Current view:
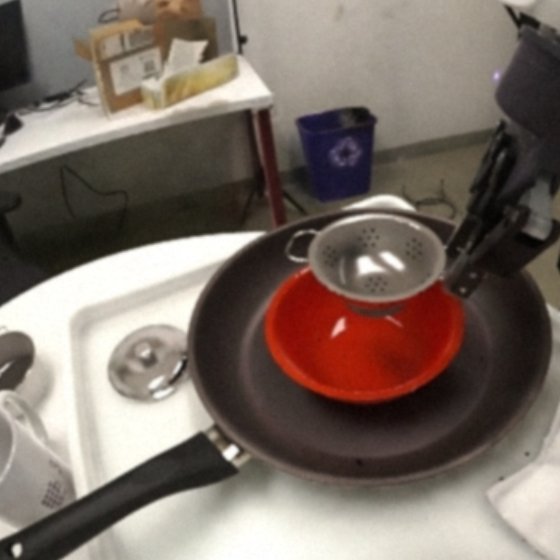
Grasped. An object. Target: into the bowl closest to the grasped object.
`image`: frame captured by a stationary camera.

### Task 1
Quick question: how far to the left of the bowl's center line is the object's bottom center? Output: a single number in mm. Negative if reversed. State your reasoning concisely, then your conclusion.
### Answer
Bottom at (376,290), bowl at (364,313)
Gap along the axis ≈ 19.7 mm
Pushed straight in, it lands at (376,307)
Its miss has a component of 12.5 px right
Scale that way ≈ 1.23 px/mm
Offset = 12.5 / 1.23 = 10.2 mm
=> -10.2

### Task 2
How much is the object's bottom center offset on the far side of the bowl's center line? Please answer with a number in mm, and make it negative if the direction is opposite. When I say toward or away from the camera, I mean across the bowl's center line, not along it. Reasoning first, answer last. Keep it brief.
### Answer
Bottom at (376,290), bowl at (364,313)
Gap along the axis ≈ 19.7 mm
Pushed straight in, it lands at (376,307)
Its miss has a component of 5.0 px to the far side
Scale that way ≈ 0.89 px/mm
Offset = 5.0 / 0.89 = 5.6 mm
=> 5.6

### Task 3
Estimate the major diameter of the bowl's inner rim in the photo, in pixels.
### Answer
189

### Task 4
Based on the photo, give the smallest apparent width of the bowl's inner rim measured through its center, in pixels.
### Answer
139

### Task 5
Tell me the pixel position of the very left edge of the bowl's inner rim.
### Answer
(271,315)

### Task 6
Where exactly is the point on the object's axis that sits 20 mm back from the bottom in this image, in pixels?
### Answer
(376,272)

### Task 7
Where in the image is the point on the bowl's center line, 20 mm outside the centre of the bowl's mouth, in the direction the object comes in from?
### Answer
(363,296)

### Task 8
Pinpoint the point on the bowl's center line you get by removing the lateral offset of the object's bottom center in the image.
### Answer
(363,296)
